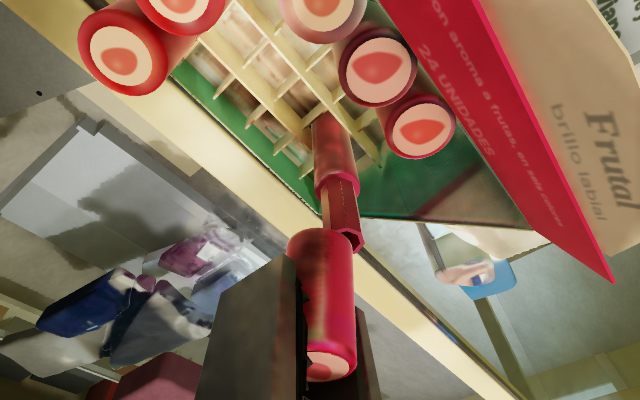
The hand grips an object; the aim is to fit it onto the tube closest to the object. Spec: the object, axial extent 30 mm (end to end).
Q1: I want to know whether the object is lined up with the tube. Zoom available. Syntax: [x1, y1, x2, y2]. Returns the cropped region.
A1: [150, 90, 460, 400]
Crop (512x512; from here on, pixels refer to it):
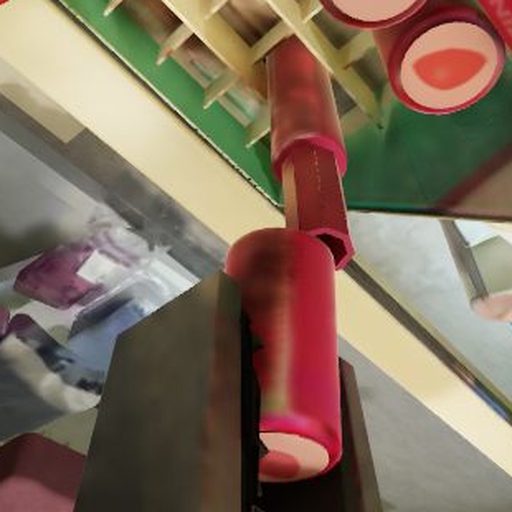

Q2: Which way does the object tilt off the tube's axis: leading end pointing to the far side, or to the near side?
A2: Near side

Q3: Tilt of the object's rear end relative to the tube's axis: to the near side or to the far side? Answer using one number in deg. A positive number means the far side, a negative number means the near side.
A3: 3

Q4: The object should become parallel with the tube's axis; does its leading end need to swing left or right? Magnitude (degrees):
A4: 5° left

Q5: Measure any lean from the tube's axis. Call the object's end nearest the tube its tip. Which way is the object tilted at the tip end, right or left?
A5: Right

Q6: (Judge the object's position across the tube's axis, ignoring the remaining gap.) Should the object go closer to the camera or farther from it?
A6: Farther

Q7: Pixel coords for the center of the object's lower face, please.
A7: (279, 262)

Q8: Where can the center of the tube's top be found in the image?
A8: (321, 252)

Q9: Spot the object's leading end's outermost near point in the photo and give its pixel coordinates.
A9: (274, 225)

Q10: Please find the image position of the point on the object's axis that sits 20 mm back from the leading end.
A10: (274, 379)

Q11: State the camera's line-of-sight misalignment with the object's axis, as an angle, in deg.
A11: 50

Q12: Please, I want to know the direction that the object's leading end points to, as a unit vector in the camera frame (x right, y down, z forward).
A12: [0.03, -0.68, 0.73]

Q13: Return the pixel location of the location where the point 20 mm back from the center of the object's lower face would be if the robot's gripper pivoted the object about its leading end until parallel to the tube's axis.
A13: (286, 374)

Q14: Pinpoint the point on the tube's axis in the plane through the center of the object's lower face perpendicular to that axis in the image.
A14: (329, 313)

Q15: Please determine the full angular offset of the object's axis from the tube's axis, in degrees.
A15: 6
